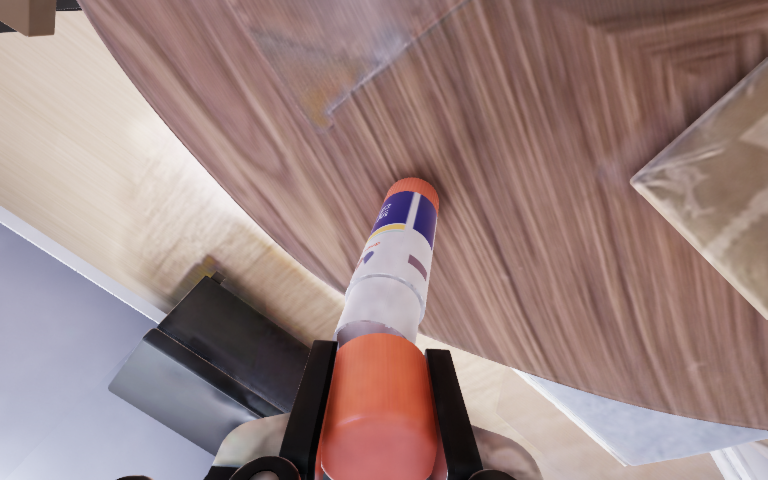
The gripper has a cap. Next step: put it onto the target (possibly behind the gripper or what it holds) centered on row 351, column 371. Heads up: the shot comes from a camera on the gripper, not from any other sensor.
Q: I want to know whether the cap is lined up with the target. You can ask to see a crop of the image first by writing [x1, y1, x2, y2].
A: [240, 240, 480, 480]
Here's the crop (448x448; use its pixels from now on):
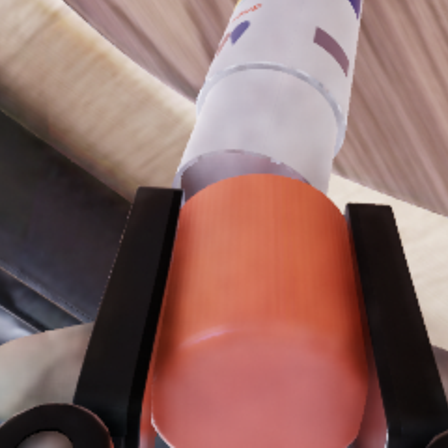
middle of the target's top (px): (246,207)
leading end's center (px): (259,244)
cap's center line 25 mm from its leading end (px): (259,406)
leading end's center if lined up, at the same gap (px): (239,231)
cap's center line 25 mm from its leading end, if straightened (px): (218,417)
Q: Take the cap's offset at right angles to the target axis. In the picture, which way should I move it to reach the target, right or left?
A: left
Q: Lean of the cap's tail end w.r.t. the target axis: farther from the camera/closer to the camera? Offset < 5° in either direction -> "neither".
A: closer
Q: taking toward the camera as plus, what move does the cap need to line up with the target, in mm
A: +2 mm
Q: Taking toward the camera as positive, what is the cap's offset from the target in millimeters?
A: -2 mm
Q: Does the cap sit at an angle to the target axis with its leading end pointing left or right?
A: left
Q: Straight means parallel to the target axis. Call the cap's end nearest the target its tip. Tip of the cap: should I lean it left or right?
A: Right.
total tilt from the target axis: 13°
